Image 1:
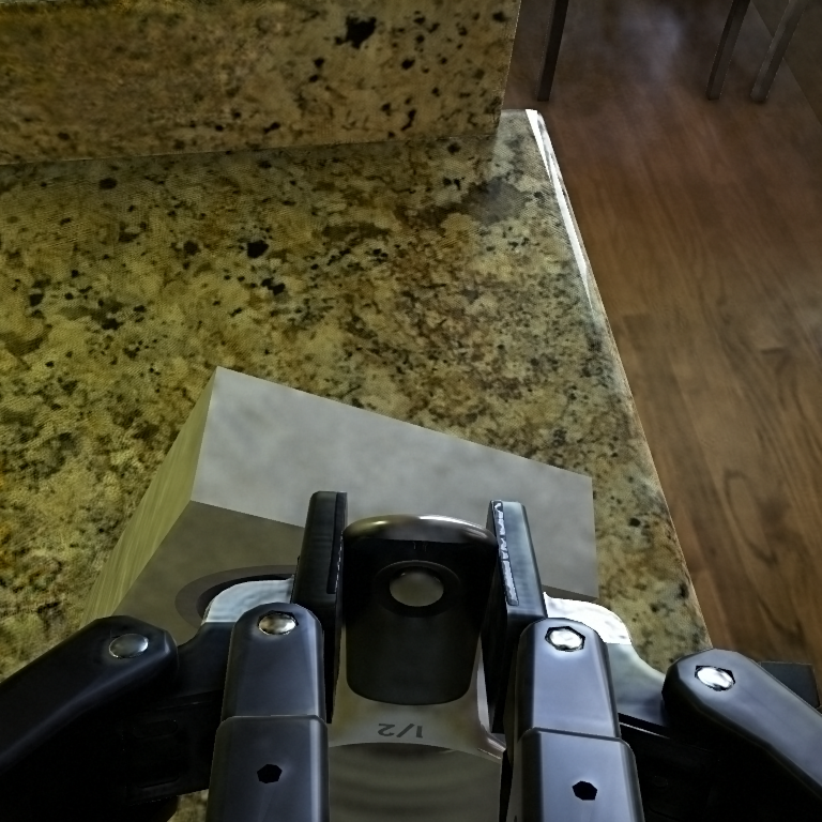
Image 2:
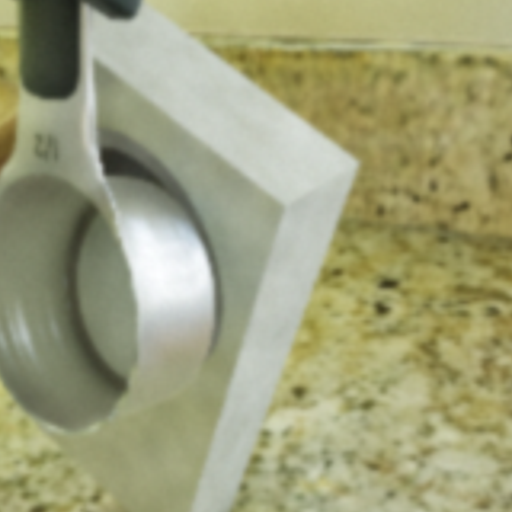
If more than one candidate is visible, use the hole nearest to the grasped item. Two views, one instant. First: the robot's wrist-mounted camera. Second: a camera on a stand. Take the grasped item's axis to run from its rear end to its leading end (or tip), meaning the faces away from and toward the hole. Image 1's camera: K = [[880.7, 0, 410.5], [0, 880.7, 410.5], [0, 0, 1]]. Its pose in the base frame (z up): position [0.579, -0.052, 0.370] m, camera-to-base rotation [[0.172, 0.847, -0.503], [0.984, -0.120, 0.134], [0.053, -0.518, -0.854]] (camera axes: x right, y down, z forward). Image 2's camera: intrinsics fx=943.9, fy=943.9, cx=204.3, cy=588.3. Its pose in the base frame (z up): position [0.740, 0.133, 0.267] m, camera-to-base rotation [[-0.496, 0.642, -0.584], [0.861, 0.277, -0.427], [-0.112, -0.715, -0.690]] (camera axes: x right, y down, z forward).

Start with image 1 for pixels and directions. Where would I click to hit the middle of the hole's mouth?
[327, 621]
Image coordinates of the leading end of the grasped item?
[401, 687]
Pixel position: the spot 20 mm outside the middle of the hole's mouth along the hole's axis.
[319, 695]
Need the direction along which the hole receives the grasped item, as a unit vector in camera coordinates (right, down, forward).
[0.05, -0.85, 0.52]
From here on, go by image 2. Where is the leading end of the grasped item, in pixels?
[138, 294]
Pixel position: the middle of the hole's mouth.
[129, 259]
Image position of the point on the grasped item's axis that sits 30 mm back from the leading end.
[62, 306]
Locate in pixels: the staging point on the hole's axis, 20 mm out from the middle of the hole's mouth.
[84, 284]
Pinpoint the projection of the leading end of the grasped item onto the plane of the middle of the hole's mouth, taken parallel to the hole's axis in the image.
[175, 272]
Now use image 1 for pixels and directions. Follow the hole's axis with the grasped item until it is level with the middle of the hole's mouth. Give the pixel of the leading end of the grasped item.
[405, 625]
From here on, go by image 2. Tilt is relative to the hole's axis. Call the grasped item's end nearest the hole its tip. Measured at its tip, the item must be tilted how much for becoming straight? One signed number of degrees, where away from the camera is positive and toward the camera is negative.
-10°
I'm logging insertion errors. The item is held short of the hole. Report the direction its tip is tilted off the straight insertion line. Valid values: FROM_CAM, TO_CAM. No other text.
FROM_CAM
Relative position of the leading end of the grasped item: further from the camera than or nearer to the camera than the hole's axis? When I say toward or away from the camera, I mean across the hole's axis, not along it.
nearer
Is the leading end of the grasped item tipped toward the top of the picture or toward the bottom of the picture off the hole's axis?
down
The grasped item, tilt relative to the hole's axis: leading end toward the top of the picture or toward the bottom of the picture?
down
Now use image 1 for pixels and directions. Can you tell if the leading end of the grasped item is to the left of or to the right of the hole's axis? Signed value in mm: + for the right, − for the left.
21
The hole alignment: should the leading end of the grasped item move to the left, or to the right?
left
